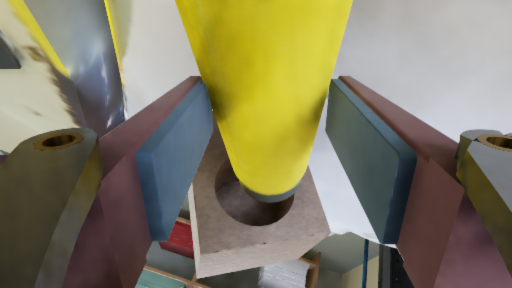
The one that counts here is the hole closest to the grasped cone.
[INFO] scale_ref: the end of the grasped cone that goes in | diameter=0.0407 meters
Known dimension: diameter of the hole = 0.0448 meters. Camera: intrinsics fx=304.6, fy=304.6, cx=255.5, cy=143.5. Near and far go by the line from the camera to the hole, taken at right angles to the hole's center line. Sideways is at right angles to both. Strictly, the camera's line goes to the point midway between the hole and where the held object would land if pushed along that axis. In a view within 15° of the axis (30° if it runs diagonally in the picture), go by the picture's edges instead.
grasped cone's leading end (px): (270, 175)
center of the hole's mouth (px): (255, 186)
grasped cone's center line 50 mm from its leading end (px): (267, 100)
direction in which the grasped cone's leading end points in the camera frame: [0.05, 0.65, 0.75]
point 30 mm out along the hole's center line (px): (267, 158)
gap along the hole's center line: 14.9 mm
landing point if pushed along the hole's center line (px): (264, 187)
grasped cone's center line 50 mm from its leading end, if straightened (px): (299, 114)

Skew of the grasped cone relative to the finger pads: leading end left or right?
right

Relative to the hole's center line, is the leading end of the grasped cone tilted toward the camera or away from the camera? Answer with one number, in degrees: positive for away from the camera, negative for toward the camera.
-1

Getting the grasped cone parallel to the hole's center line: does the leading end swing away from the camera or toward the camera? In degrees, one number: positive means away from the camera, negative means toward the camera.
1
